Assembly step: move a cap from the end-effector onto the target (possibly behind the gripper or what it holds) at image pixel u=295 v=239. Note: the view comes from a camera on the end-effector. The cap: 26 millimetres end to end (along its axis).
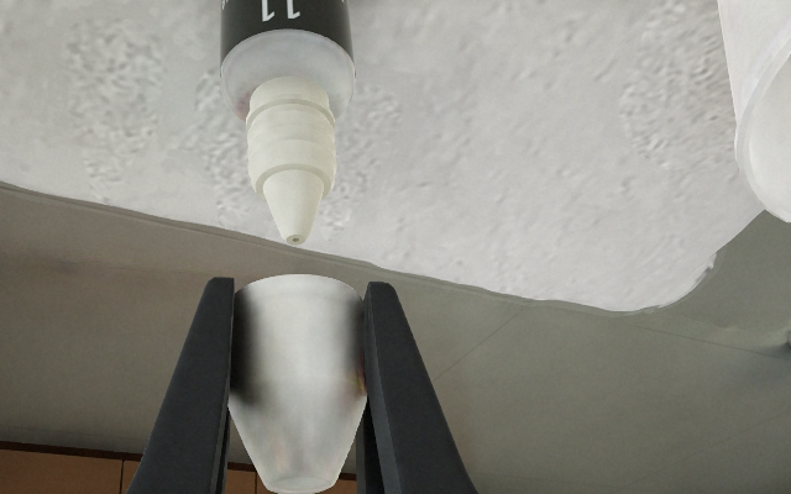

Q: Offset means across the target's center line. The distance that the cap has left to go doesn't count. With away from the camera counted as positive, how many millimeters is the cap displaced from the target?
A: 2.4 mm
